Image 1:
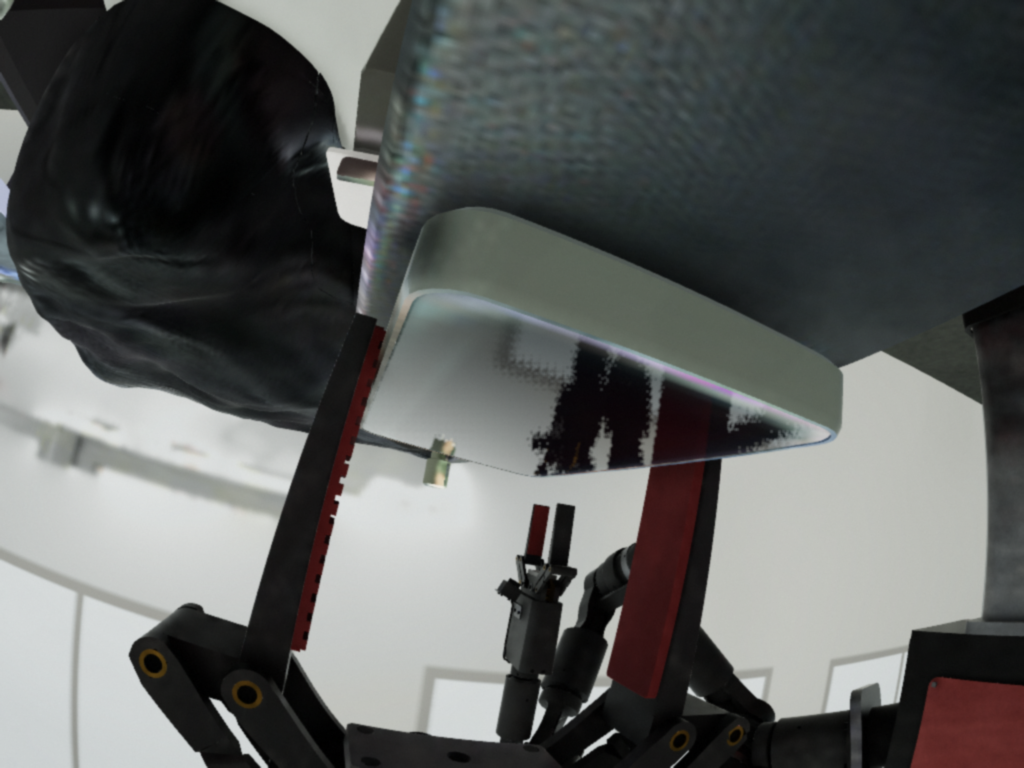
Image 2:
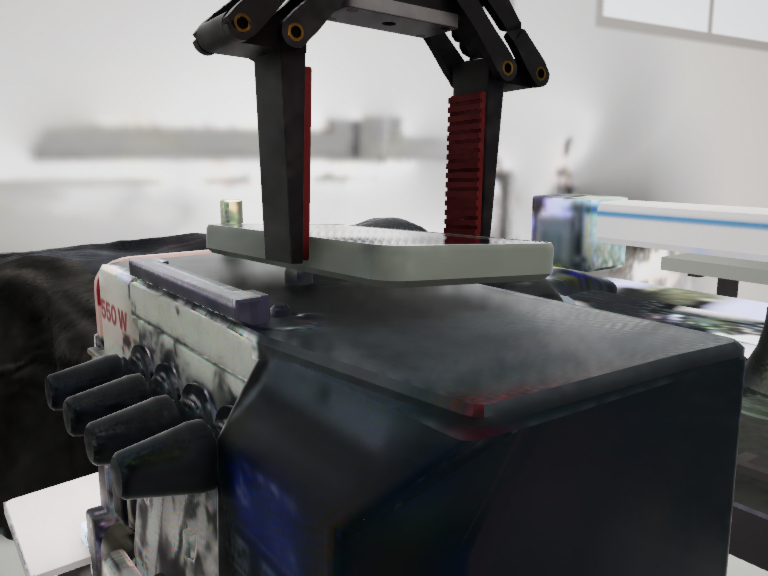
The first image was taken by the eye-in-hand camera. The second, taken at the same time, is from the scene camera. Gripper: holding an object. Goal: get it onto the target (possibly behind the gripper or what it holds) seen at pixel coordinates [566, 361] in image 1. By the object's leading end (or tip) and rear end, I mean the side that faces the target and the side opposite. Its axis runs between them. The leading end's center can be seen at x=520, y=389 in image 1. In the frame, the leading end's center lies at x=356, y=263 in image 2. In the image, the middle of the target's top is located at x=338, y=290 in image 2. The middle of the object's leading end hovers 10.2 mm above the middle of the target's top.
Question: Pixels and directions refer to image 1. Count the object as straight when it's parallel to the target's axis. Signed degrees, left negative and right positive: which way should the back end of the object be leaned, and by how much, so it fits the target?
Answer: +4°
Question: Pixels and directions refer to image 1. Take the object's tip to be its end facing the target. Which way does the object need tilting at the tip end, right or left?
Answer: Left
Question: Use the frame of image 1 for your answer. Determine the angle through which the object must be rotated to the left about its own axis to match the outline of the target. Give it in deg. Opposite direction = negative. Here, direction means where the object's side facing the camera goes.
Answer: 1
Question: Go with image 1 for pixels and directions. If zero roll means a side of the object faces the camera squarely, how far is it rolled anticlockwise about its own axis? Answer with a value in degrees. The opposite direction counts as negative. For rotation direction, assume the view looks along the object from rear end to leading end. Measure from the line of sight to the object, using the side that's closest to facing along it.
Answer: -16
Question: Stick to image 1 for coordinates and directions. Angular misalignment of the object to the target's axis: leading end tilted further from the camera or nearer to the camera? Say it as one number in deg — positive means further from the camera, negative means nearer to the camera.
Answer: -1
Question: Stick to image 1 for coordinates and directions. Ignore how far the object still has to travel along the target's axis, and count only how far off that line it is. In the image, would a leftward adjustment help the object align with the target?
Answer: No
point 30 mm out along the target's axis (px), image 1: x=553, y=464
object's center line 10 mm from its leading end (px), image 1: x=512, y=423
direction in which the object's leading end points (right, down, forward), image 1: [0.22, -0.94, 0.27]
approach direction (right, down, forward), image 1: [0.15, -0.95, 0.29]
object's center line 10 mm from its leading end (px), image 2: x=357, y=240
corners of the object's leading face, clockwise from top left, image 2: x=203, y=251, x=339, y=248, x=559, y=279, x=386, y=289
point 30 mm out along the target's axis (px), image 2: x=337, y=220
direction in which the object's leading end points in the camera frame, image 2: [-0.03, 0.99, 0.12]
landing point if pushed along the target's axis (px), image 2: x=357, y=286
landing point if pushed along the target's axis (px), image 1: x=525, y=355
